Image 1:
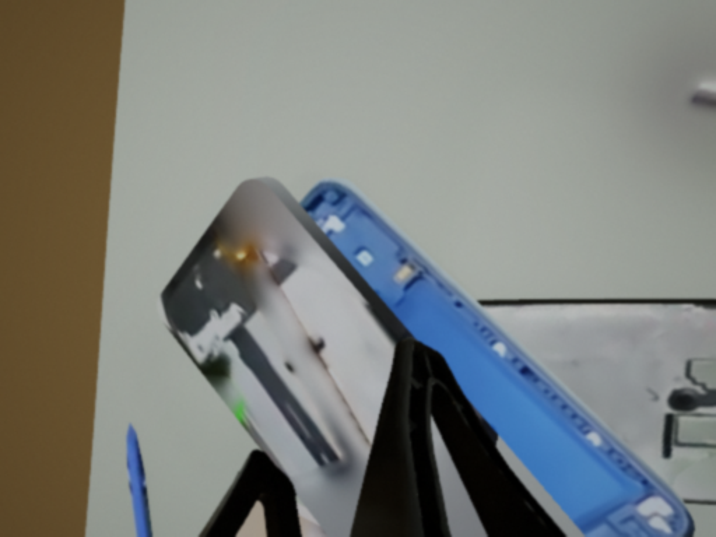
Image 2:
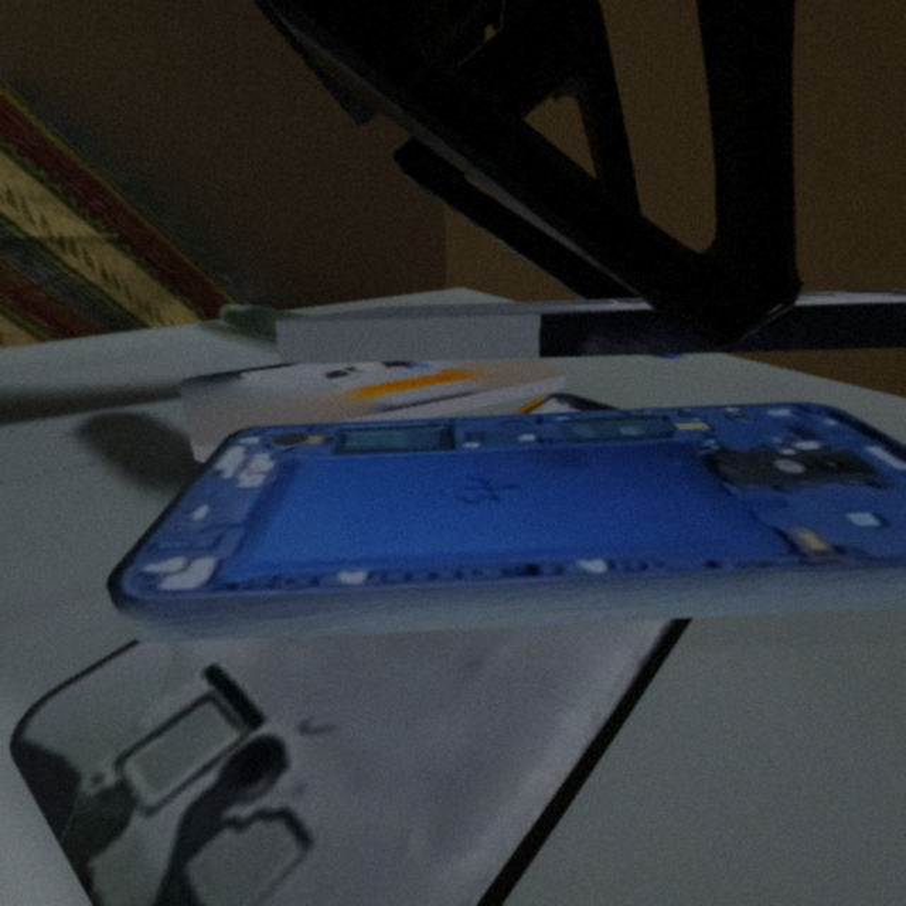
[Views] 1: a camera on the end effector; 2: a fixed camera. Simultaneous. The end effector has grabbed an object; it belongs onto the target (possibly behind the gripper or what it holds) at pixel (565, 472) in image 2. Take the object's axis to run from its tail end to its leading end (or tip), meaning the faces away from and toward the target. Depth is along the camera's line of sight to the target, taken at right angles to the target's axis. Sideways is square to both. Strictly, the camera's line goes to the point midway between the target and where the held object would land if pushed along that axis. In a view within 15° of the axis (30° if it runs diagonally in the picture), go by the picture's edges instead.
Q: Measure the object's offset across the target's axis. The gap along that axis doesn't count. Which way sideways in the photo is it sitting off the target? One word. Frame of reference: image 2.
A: right
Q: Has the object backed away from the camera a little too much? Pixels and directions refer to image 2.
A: Yes
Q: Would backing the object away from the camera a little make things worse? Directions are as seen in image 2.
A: Yes
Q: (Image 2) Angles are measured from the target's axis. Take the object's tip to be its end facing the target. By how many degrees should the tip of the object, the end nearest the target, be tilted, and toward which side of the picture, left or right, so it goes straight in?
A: 3.6° to the left
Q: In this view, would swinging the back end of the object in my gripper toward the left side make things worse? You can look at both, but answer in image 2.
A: Yes
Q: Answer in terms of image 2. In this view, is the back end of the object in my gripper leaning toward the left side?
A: Yes
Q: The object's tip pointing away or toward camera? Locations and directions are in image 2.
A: toward
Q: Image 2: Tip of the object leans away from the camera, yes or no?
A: No
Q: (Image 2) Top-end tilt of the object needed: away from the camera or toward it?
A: The top end needs tilting 8.5° toward the camera.
